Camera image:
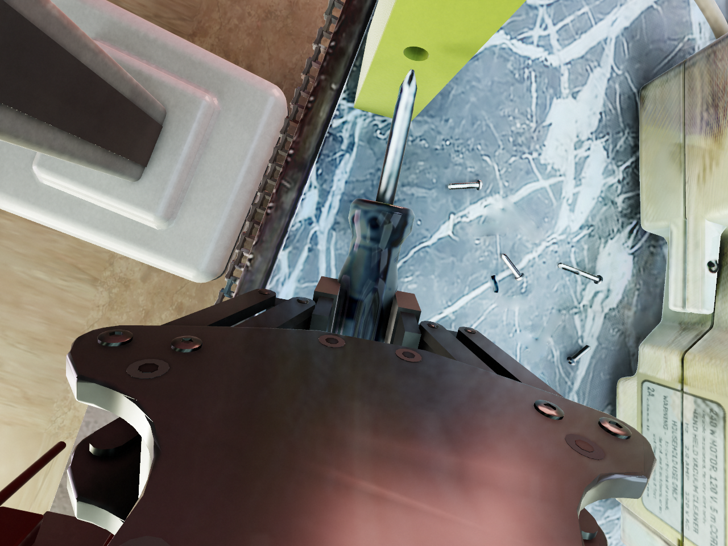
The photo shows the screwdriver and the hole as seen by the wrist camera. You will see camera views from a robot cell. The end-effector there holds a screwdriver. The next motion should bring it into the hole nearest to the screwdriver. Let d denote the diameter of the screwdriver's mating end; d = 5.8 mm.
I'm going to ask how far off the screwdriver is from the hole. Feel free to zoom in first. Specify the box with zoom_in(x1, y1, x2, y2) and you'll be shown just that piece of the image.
zoom_in(300, 0, 490, 190)
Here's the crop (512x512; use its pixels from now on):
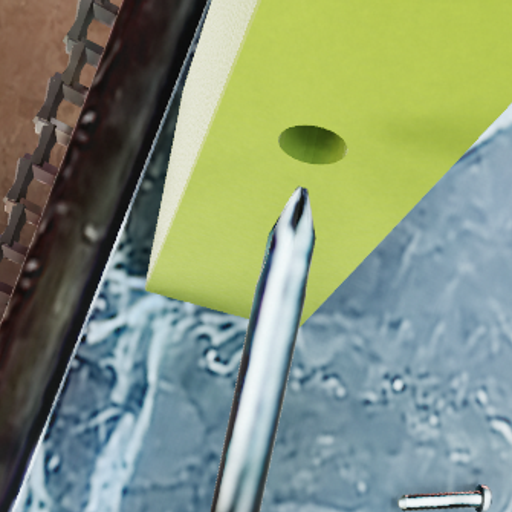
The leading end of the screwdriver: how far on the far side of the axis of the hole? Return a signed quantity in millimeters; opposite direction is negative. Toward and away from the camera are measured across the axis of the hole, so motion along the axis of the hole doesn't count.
-4.2
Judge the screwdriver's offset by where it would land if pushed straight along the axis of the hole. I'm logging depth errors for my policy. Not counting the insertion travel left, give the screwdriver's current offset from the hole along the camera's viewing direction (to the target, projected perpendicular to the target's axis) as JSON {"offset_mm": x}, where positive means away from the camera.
{"offset_mm": -4.2}
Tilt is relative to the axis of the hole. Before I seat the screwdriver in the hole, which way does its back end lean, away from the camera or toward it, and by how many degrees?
Away from the camera, by 7 degrees.
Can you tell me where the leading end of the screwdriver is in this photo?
(301, 188)
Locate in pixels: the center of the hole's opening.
(312, 145)
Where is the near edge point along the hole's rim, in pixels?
(316, 126)
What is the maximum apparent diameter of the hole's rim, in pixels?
71 px
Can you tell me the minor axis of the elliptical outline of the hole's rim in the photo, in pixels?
38 px
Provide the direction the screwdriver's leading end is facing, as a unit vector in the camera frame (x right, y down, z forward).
[0.20, -0.96, -0.18]
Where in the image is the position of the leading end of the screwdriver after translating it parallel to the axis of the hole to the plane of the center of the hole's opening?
(314, 125)
